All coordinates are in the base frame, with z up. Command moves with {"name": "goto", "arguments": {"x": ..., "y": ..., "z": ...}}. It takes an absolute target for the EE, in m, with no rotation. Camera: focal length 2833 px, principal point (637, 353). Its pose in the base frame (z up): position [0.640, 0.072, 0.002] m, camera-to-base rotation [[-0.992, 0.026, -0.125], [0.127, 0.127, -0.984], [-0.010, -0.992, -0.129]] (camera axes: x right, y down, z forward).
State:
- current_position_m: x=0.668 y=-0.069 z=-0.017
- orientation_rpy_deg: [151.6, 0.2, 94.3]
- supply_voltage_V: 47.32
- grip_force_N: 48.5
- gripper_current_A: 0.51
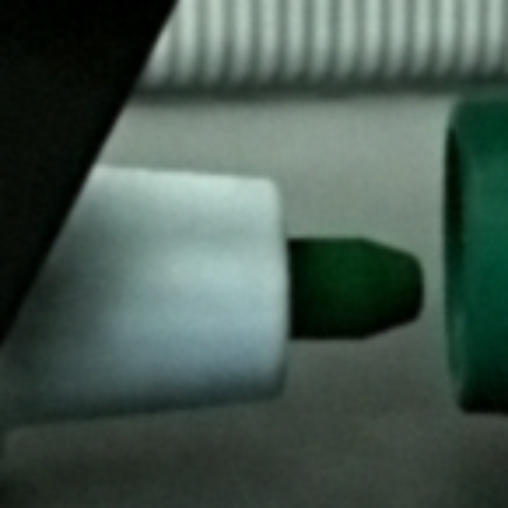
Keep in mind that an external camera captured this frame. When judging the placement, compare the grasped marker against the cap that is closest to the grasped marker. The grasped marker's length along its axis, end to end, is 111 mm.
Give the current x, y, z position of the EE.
x=0.668 y=-0.069 z=-0.017
